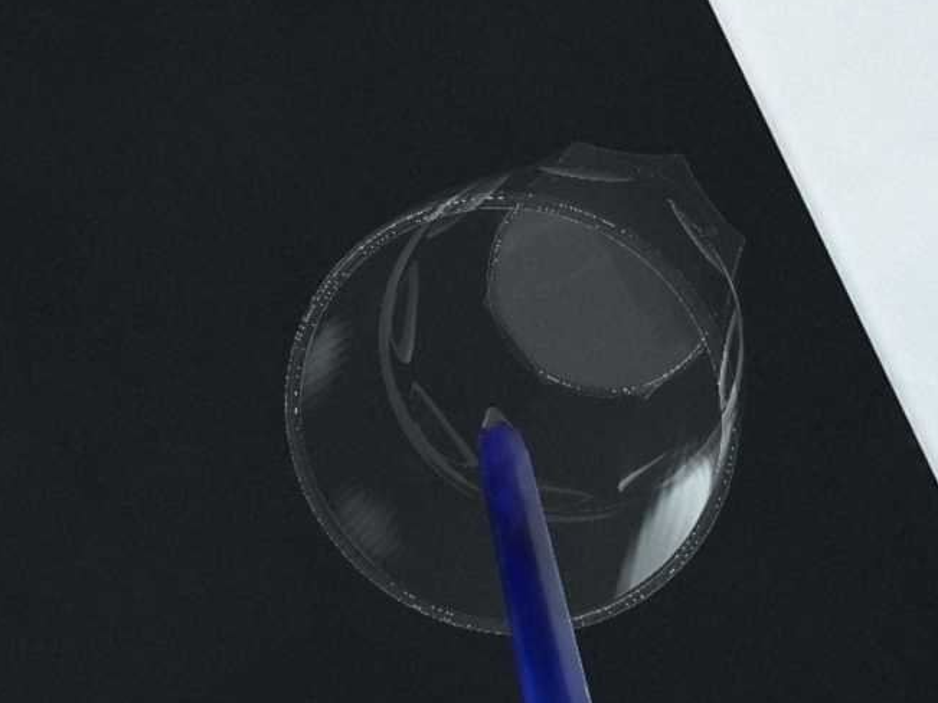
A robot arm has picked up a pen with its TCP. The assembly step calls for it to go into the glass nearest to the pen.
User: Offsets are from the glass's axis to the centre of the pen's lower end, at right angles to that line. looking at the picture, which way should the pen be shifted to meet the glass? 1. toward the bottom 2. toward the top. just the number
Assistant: 1
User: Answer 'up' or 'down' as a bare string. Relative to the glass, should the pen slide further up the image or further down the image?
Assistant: down
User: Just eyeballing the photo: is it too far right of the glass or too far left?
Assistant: It's too far left.
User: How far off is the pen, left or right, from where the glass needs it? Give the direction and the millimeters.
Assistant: 1.3 mm left
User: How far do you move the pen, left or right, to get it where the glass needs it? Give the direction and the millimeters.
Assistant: 1.3 mm right
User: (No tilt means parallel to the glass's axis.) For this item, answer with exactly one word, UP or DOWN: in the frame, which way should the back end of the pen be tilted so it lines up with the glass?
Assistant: UP
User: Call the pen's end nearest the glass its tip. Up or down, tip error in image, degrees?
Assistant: Up 5.7°
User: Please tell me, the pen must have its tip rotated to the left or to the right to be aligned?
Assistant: To the right.
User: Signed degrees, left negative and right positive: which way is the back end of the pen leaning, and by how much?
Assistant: +17.3°
